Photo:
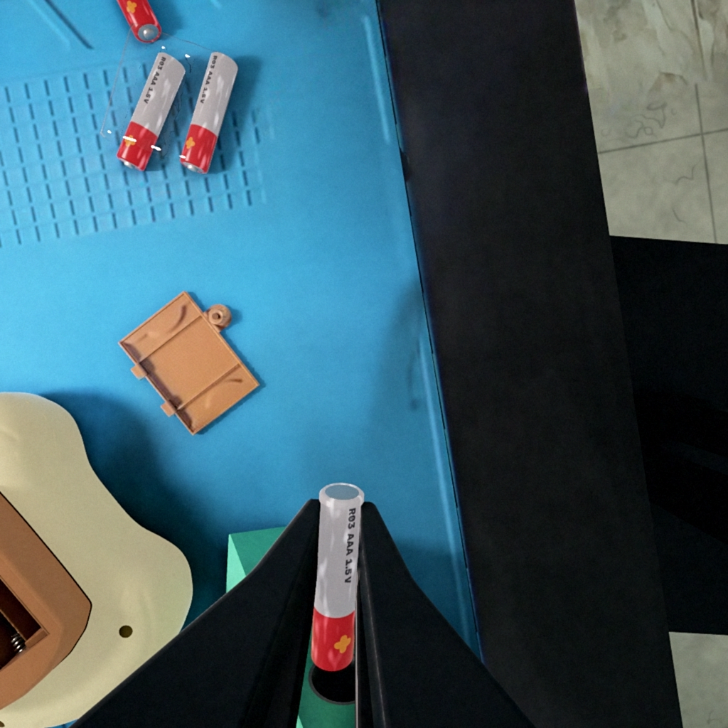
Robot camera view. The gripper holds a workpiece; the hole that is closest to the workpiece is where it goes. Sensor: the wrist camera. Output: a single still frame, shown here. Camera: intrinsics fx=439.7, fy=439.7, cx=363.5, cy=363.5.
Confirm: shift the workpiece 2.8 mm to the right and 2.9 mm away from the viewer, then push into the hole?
Not yet. That move goes the wrong way. Swing the workpiece's tail end 5° away from the viewer, pivoting on its leading end. Move the workpiece 2.8 mm to the right and 2.9 mm toward the viewer. Then slide it straight in.
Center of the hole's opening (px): [342, 676]
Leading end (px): [331, 659]
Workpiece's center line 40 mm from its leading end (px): [341, 507]
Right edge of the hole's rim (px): [372, 678]
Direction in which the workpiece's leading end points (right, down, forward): [-0.06, 0.99, 0.15]
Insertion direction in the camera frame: [-0.07, 1.00, 0.06]
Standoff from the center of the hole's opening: 2.1 mm
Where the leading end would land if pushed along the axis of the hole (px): [331, 667]
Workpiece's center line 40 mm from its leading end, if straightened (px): [342, 501]
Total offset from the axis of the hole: 4.0 mm
